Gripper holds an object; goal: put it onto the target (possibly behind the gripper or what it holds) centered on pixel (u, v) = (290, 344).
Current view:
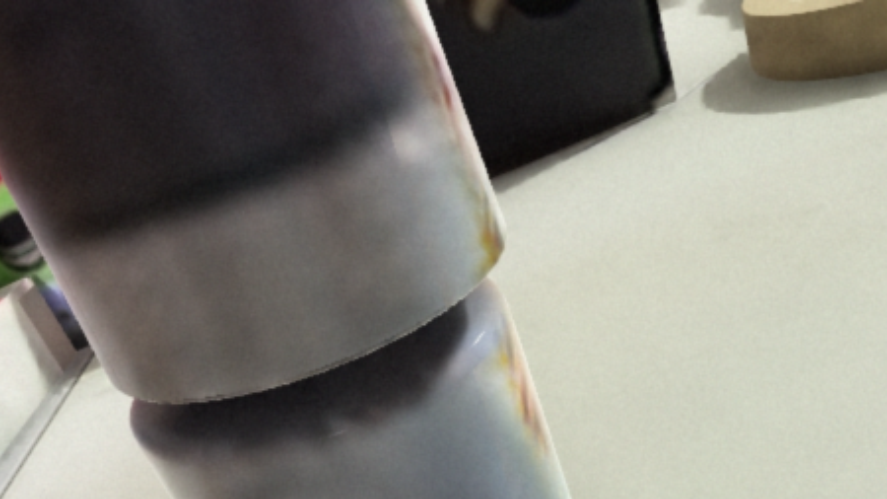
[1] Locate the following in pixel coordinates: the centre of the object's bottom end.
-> [284, 299]
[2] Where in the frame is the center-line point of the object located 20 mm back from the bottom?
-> [203, 122]
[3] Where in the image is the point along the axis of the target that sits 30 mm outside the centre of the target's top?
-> [164, 85]
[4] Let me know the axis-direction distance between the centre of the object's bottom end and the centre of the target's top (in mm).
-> 5.4
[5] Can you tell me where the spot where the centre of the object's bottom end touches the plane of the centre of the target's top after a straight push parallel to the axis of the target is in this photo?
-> [304, 340]
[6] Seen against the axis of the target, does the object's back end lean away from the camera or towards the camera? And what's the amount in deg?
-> 0 degrees
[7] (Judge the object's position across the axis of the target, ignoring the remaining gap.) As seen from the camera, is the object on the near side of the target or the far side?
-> near
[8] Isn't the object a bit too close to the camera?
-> Yes
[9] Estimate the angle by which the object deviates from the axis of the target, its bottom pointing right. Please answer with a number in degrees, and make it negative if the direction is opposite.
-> -1
